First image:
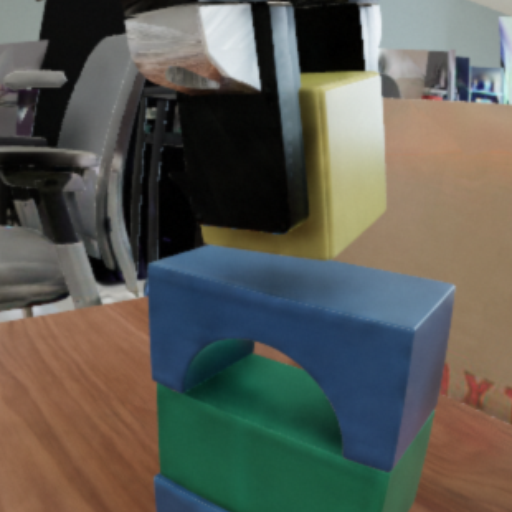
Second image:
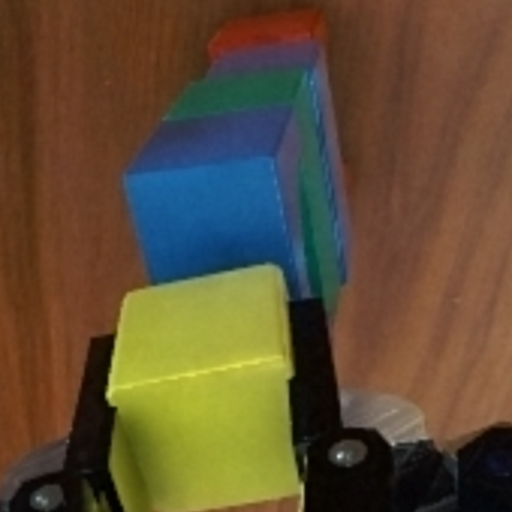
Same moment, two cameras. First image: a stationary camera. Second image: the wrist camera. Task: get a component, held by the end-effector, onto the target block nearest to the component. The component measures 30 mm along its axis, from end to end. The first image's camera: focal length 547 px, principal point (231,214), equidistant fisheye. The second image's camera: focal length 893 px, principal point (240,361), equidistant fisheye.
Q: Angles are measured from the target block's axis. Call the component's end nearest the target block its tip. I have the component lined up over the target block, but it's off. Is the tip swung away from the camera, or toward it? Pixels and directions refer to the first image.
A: Away from the camera.
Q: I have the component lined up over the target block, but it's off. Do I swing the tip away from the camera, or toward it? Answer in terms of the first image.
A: Toward the camera.
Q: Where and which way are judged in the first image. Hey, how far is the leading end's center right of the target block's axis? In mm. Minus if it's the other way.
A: -0.5
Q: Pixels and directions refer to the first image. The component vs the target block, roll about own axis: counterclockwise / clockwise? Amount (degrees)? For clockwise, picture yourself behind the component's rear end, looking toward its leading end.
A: 1.5° counterclockwise
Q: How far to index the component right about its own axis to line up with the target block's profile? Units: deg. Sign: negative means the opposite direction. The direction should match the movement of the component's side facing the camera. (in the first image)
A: -1.5
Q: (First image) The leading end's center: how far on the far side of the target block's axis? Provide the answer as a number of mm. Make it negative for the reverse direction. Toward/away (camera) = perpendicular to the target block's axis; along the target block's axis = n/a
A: 0.5
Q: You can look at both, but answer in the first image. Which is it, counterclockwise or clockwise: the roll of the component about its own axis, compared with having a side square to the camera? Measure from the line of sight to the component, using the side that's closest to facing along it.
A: Clockwise
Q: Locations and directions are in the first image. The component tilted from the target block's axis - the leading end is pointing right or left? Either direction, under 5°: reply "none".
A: Right
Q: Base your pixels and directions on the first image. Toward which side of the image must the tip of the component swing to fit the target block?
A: Left
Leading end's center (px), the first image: (298,227)
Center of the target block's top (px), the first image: (298,273)
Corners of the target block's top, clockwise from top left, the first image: (144,262), (225,238), (456,282), (413,329)
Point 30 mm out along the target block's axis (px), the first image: (304,127)
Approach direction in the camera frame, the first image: [-0.02, 0.98, 0.20]
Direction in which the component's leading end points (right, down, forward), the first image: [0.12, 0.94, 0.31]
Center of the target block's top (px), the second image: (228,309)
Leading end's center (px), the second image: (219,339)
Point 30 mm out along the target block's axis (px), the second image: (197,404)
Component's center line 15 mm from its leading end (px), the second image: (218,389)
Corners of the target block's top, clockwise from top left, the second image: (118,177), (274,156), (326,425), (192,433)
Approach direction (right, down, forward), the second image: [0.16, -0.57, 0.80]
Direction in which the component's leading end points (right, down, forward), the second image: [-0.01, -0.58, 0.81]
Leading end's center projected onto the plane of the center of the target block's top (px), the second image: (228,312)
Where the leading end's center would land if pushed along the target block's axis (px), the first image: (296,273)
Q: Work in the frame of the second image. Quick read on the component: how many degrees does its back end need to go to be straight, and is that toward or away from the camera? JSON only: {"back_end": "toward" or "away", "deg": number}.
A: {"back_end": "away", "deg": 2.8}
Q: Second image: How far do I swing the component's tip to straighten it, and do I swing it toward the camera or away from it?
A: 2.8°, toward the camera
